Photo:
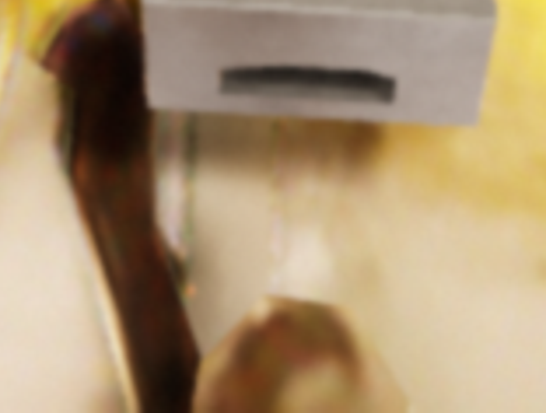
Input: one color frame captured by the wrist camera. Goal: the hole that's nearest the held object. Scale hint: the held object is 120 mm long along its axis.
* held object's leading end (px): (303, 306)
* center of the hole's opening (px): (306, 83)
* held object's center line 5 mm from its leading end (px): (301, 354)

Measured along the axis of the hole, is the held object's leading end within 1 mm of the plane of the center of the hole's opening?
no
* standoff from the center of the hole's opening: 0.022 m
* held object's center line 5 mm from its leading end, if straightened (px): (299, 371)
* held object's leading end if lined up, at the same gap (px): (293, 311)
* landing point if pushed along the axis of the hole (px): (314, 78)

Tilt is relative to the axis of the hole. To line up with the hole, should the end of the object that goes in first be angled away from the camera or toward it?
toward

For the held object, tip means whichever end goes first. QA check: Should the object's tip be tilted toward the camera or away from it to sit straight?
The tip should be tilted 22° toward the camera.

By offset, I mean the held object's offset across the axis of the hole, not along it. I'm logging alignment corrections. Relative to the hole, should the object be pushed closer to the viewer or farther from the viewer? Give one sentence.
It should be pushed farther from the viewer.

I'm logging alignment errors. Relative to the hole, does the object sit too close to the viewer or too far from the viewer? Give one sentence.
It sits too close to the viewer.

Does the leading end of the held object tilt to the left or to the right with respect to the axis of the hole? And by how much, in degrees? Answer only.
left, 1°
